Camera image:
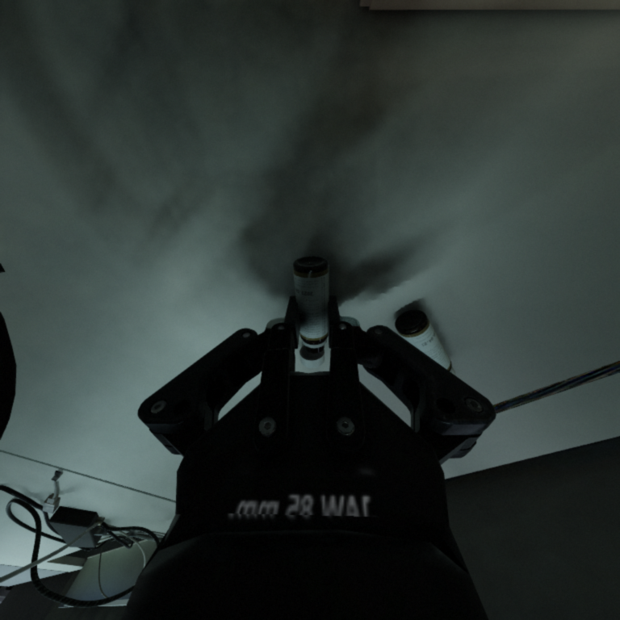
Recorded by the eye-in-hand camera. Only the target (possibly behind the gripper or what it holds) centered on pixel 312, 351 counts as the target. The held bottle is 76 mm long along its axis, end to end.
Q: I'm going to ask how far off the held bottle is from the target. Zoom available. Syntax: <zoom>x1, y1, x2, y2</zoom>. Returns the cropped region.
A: <zoom>280, 280, 380, 380</zoom>
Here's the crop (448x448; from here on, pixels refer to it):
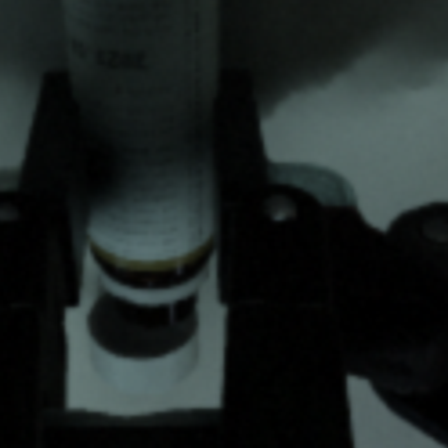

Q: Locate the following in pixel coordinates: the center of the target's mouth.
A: [142, 318]

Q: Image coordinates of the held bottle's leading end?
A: [155, 297]

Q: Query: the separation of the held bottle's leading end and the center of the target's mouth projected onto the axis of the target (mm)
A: 3.4

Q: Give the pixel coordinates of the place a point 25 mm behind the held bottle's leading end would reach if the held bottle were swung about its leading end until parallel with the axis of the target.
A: [150, 193]

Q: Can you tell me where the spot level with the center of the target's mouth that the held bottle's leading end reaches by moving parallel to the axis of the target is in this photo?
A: [156, 310]

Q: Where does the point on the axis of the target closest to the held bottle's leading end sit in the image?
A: [141, 305]

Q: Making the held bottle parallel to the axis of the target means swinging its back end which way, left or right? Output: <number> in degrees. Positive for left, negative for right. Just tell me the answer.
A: 0

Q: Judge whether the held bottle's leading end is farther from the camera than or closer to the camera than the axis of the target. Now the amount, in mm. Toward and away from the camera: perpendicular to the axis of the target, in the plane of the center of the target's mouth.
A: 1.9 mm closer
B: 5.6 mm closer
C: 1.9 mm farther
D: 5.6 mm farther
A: C

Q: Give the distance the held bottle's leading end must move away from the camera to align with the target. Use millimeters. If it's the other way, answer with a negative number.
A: -1.9

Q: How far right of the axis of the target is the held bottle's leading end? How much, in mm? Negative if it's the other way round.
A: 2.6

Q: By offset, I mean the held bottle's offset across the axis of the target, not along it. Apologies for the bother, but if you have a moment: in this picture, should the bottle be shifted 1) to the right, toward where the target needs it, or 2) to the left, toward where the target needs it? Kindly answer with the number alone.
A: 2
